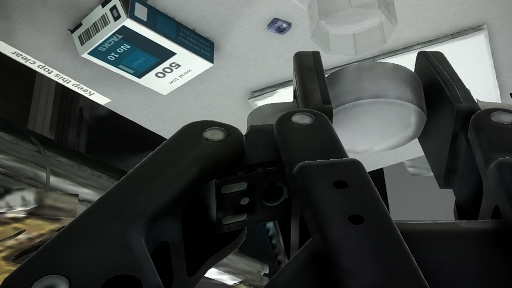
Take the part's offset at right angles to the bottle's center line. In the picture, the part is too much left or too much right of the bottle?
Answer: Too much right
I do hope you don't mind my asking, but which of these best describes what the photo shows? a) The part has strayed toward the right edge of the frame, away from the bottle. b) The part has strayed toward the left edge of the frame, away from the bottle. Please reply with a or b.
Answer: a
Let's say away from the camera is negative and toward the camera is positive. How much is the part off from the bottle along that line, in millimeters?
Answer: -6 mm
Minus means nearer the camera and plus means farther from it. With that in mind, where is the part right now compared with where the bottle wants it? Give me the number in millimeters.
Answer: +6 mm
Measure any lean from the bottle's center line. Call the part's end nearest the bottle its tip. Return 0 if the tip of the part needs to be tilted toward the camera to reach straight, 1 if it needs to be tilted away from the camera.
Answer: 0
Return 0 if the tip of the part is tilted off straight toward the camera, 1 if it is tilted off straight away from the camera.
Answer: 1
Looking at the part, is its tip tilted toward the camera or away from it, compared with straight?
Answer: away
